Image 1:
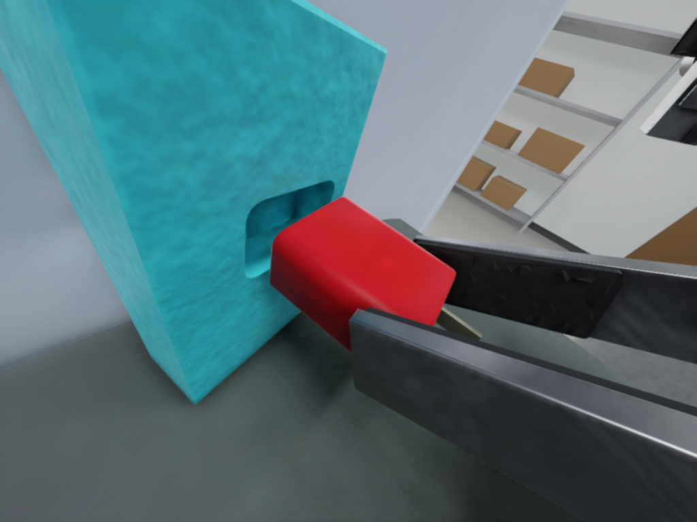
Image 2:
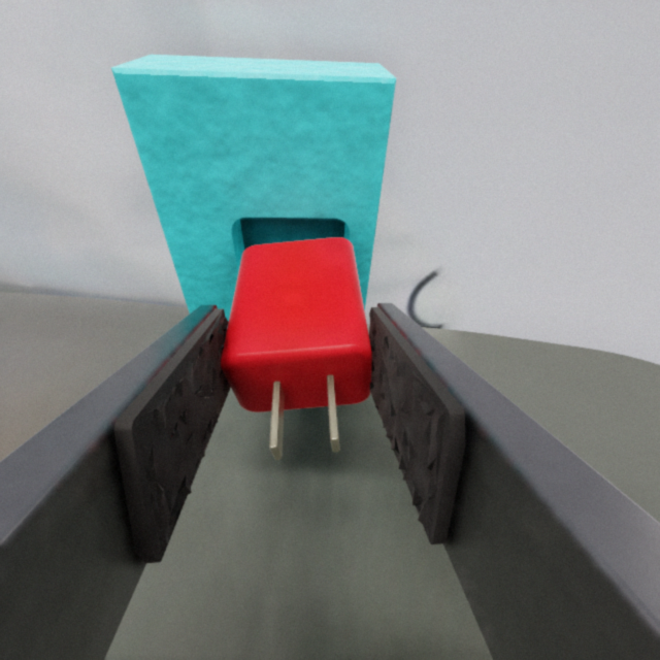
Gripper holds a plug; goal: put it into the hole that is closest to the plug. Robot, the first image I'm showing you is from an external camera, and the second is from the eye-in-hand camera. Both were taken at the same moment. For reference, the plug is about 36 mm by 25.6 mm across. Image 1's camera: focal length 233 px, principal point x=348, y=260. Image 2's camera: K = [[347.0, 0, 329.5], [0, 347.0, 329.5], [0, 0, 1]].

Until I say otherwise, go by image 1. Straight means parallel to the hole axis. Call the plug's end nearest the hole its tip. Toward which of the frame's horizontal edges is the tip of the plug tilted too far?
Toward the top edge

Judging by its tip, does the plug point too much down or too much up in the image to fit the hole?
up

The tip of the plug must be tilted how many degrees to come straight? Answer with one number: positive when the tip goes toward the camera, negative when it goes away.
-3°

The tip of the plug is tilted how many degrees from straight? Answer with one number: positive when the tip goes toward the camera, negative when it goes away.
+3°

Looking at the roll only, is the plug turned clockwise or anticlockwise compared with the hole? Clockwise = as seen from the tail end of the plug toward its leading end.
Anticlockwise

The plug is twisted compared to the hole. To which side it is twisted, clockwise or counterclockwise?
Counterclockwise

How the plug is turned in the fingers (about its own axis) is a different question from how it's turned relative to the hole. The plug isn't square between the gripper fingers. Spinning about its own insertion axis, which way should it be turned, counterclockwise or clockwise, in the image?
clockwise

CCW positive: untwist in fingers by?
-7°

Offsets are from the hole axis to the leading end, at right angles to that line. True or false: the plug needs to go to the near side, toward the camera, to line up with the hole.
True
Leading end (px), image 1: x=307, y=237
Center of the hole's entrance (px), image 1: x=294, y=227
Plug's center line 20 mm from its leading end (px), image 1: x=353, y=272
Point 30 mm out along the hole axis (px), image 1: x=368, y=278
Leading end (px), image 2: x=301, y=270
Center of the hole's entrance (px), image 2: x=292, y=256
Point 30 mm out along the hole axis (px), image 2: x=288, y=313
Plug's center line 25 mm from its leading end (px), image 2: x=301, y=323
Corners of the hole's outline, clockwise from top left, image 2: x=228, y=216, x=351, y=218, x=345, y=289, x=241, y=289
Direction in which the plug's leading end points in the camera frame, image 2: [-0.05, -0.73, 0.68]
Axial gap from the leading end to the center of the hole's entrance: 4.1 mm
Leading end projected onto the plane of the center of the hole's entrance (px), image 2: x=301, y=264
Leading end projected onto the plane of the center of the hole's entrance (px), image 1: x=298, y=231
